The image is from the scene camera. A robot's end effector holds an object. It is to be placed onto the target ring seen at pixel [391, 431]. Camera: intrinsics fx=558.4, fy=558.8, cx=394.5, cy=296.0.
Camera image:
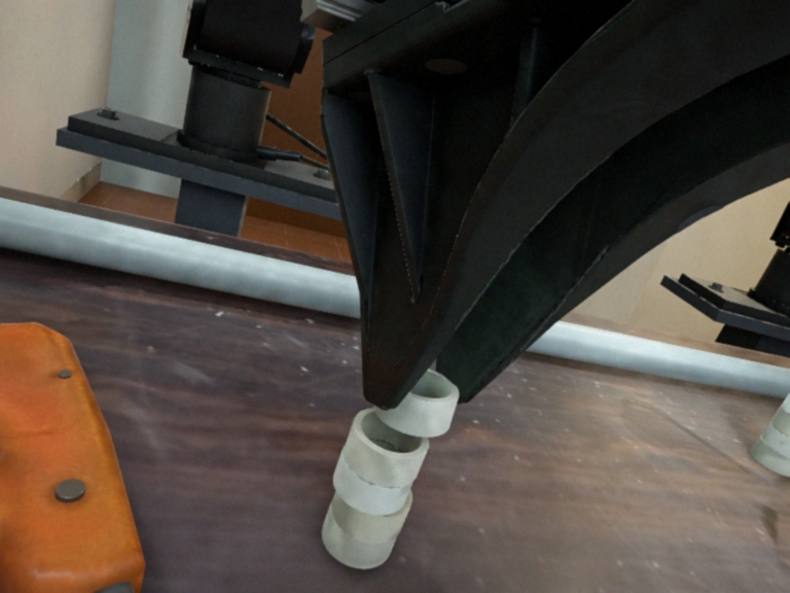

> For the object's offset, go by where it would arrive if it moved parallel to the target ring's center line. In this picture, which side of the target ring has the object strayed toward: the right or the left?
It has strayed toward the right.
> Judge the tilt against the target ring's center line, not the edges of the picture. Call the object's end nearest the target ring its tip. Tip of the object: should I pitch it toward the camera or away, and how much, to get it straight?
Away, 4.1°
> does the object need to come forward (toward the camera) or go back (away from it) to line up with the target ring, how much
forward, 5 mm
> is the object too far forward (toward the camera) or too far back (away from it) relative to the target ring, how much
too far back, 5 mm
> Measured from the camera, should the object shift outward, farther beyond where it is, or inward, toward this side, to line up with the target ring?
Inward
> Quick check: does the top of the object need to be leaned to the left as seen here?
No.
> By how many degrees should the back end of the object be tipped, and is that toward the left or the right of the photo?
4.5°, toward the right.
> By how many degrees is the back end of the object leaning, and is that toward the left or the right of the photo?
4.5°, toward the left.
